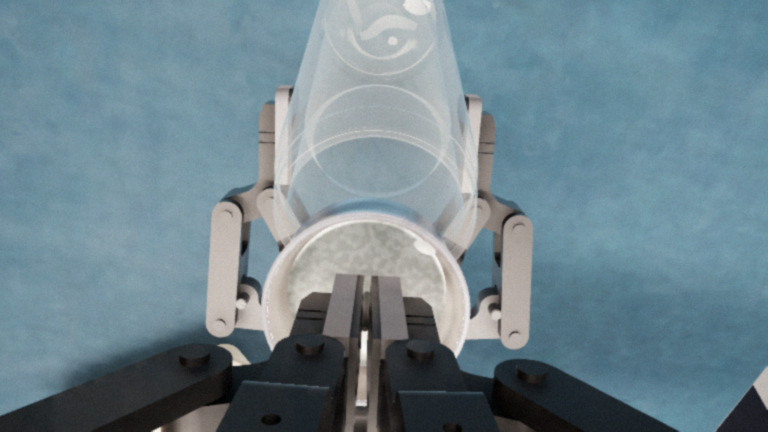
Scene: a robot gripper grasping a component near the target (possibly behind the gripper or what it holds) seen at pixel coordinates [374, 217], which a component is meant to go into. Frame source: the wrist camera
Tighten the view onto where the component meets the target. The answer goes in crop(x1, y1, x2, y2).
crop(200, 10, 560, 370)
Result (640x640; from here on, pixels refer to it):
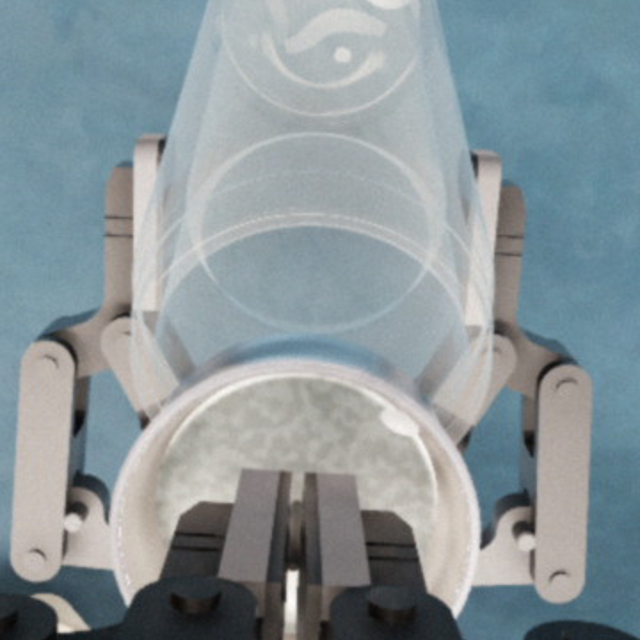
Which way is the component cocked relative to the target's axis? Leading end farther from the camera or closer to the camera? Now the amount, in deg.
19° farther
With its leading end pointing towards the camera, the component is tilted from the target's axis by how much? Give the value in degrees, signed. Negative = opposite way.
-19
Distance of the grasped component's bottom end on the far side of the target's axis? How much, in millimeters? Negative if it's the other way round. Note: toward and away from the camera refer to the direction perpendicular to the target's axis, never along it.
3.7
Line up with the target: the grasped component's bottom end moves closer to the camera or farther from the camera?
Closer
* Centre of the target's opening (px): x=311, y=368
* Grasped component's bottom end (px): x=298, y=481
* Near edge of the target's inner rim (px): x=316, y=226
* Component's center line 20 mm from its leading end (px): x=295, y=535
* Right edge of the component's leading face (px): x=451, y=487
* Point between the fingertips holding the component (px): x=294, y=560
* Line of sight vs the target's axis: 35°
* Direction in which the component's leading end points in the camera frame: [0.00, -0.27, 0.96]
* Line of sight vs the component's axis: 21°
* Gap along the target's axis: 25.2 mm
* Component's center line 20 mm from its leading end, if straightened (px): x=293, y=575
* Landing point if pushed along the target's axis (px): x=302, y=385
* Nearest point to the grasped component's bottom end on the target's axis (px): x=307, y=463
